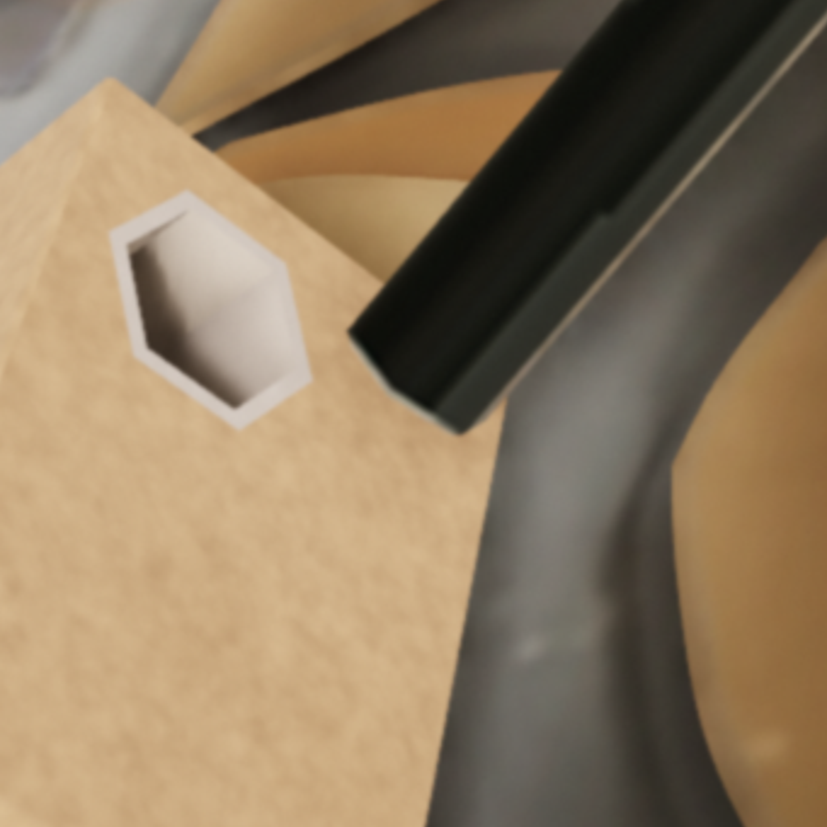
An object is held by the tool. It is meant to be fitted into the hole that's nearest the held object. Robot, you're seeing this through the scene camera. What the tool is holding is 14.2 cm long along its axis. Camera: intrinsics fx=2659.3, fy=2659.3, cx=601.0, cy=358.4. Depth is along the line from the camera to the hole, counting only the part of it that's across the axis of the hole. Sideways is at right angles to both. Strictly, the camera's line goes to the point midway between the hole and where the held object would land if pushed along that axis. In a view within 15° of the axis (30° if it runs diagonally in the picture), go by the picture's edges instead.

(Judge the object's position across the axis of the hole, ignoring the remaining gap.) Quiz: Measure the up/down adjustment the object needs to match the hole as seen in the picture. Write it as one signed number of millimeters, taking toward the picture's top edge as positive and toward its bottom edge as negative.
+9.2 mm
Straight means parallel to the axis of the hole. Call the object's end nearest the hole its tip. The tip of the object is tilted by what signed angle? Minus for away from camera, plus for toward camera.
+19.9°
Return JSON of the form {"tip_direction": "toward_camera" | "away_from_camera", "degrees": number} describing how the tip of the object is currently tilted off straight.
{"tip_direction": "toward_camera", "degrees": 19.9}
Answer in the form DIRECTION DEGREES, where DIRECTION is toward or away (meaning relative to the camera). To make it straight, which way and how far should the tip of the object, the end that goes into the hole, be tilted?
away 19.9
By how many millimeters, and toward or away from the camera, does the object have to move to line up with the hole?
4.7 mm away from the camera.
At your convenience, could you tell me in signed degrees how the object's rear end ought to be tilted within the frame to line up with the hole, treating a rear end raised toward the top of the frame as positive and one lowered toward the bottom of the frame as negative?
-15.1°
